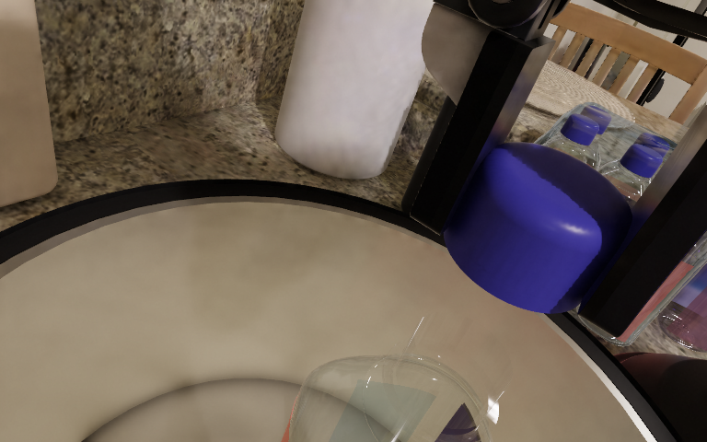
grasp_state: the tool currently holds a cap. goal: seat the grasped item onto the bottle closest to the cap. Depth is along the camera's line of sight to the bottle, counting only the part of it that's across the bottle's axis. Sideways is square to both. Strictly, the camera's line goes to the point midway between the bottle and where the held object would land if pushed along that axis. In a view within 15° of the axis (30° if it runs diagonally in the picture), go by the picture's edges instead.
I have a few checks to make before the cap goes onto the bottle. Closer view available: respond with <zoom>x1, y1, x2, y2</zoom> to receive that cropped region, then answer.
<zoom>290, 112, 620, 442</zoom>
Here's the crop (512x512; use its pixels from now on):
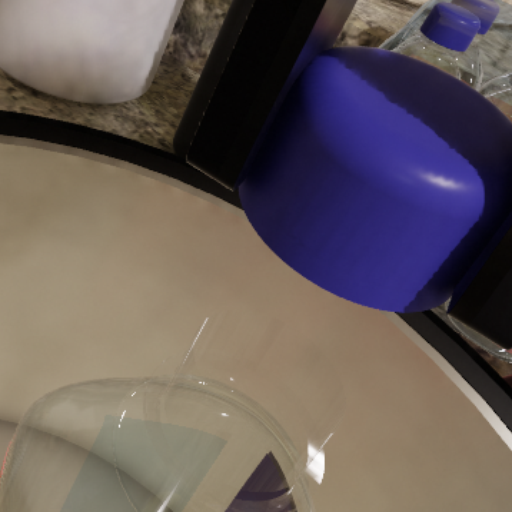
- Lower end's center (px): (347, 222)
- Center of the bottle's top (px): (269, 370)
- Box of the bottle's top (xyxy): [193, 310, 345, 441]
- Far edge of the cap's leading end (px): (378, 173)
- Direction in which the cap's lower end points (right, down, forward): [-0.26, 0.75, 0.61]
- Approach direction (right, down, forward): [-0.29, 0.78, 0.55]
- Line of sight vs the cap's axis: 57°
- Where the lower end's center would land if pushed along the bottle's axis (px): (256, 366)
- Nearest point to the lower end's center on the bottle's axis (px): (362, 227)
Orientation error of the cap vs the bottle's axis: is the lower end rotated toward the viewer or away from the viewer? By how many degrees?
5° away
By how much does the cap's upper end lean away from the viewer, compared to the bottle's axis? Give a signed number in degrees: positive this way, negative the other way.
-5
